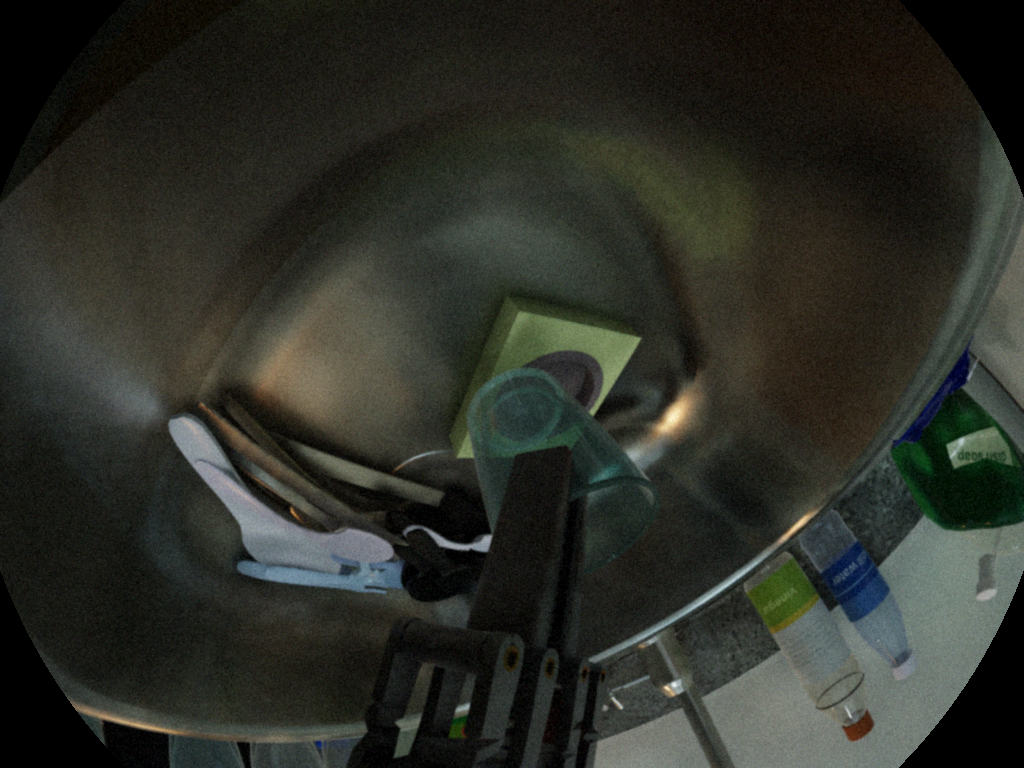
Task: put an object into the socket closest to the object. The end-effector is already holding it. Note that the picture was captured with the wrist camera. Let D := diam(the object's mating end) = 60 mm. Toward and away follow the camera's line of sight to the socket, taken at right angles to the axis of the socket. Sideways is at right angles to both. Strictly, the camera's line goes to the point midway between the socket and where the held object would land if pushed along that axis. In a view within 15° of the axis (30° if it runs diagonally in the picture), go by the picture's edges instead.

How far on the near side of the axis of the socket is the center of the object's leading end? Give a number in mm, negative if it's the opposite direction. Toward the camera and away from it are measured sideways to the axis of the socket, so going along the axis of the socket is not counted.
+15.3
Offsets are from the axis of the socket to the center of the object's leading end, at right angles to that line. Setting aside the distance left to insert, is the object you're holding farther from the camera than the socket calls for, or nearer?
Nearer
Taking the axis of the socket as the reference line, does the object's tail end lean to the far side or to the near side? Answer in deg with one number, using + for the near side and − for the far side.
+8
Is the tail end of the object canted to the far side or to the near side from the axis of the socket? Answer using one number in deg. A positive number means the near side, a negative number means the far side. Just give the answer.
+8
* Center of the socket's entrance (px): [550, 400]
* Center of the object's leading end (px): [516, 409]
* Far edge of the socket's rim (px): [563, 426]
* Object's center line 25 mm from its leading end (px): [530, 438]
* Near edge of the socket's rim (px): [534, 369]
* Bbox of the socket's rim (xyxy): [502, 359, 594, 435]
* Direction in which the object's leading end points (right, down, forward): [-0.30, -0.54, 0.79]
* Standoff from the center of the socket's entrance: 5.9 mm
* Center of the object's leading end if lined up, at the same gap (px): [554, 407]
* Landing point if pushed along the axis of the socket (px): [512, 403]
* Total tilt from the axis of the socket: 8°
